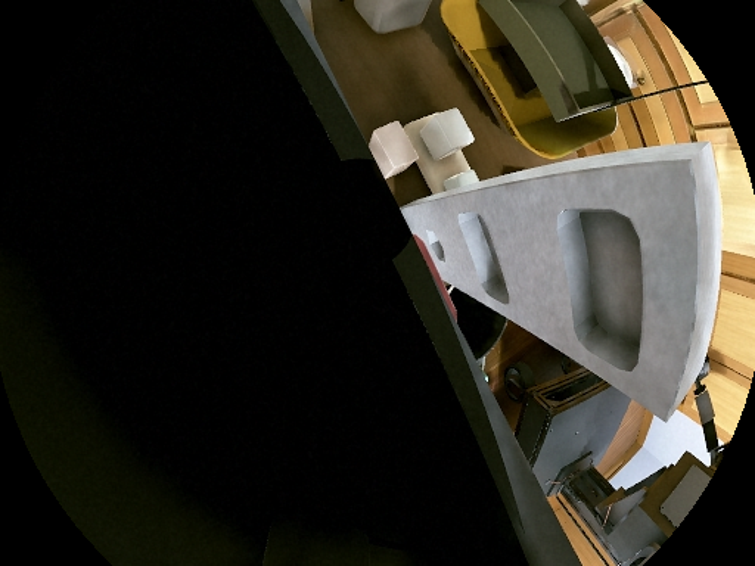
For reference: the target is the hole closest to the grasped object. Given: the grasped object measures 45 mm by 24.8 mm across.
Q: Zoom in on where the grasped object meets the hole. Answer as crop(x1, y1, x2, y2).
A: crop(380, 150, 580, 350)
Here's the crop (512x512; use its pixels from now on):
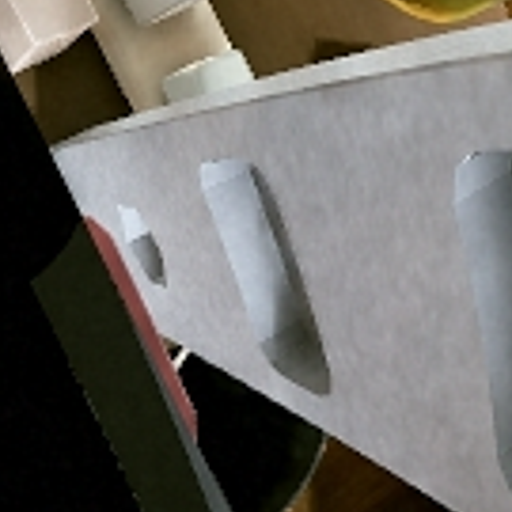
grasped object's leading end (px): [144, 322]
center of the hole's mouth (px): [265, 278]
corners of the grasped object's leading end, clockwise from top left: [79, 217], [106, 212], [211, 437], [171, 408]
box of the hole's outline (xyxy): [199, 158, 331, 396]
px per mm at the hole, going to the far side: 2.0
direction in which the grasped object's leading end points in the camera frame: [0.88, -0.47, 0.01]
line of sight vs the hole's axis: 66°
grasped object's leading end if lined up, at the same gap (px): [140, 343]
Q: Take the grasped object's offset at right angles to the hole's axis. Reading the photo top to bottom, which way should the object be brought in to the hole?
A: Toward the bottom
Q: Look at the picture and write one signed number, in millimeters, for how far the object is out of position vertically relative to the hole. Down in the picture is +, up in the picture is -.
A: -3 mm
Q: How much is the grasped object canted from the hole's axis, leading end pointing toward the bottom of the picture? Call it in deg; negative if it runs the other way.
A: -2
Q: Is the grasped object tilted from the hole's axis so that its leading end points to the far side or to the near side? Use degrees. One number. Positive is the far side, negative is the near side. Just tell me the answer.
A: -1
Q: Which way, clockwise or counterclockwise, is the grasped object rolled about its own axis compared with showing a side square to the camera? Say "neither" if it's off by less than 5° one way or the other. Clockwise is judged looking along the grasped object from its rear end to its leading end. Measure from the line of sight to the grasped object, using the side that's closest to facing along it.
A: clockwise
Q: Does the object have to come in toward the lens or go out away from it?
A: out
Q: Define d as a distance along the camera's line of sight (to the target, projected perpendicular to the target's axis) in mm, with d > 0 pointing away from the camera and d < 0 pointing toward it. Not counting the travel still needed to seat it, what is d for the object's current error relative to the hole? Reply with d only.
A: -11
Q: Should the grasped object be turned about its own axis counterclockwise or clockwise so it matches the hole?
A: clockwise
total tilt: 2°
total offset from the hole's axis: 11 mm
